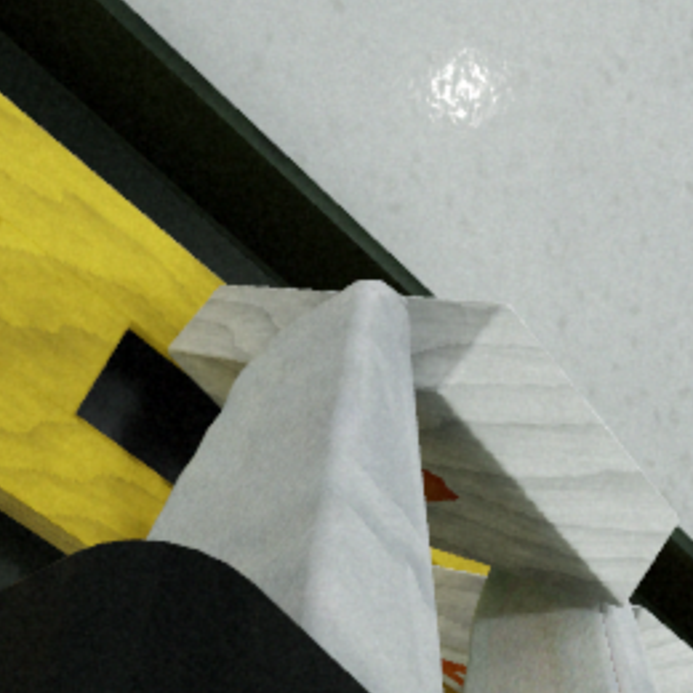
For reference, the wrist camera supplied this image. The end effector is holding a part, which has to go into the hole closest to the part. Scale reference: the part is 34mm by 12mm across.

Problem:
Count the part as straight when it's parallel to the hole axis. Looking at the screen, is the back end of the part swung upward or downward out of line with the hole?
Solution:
downward

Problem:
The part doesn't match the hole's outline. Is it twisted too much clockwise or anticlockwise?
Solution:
clockwise

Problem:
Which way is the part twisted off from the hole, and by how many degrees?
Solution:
Clockwise, 7°

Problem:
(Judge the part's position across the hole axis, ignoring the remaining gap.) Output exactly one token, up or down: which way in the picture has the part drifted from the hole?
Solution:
up

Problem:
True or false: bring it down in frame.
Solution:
True

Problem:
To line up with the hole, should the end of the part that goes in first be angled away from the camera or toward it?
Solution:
toward

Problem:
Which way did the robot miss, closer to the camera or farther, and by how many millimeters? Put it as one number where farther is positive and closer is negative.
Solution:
+5.0 mm

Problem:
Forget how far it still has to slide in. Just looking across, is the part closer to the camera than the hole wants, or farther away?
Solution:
farther away
